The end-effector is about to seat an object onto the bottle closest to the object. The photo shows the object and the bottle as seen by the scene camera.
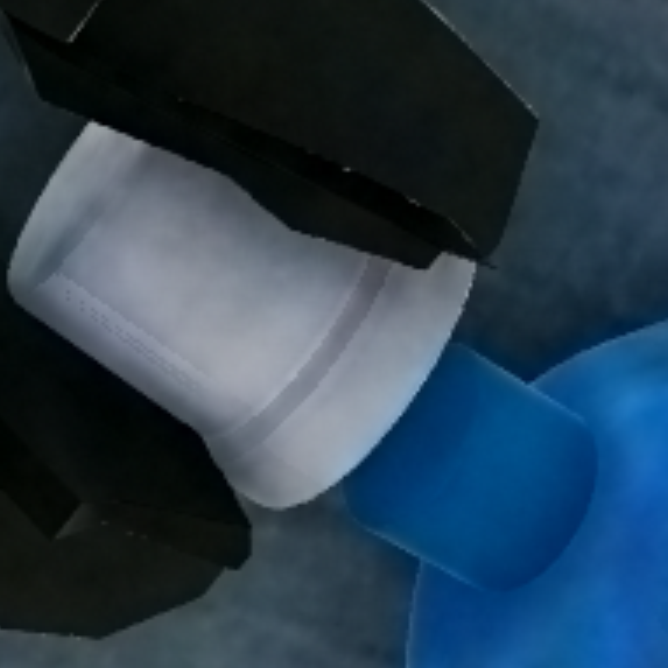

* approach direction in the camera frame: [0.76, 0.45, 0.47]
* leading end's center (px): (363, 353)
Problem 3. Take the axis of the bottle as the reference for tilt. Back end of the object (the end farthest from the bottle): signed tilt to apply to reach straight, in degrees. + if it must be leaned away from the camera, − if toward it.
-9°
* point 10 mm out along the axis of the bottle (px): (304, 372)
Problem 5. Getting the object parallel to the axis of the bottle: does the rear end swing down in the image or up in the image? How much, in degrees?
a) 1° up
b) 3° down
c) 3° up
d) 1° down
b
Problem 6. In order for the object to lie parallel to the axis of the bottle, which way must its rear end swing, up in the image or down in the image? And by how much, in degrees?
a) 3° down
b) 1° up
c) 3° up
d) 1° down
a
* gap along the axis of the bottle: 9.4 mm
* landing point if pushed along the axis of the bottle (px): (461, 411)
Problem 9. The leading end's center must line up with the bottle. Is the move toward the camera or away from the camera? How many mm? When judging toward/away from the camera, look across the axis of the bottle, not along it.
away, 4.9 mm
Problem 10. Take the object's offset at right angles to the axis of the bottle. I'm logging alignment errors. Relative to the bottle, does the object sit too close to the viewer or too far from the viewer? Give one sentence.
It sits too close to the viewer.
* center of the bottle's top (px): (407, 432)
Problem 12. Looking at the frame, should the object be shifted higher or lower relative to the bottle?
Lower
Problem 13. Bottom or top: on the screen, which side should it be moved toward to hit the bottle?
bottom
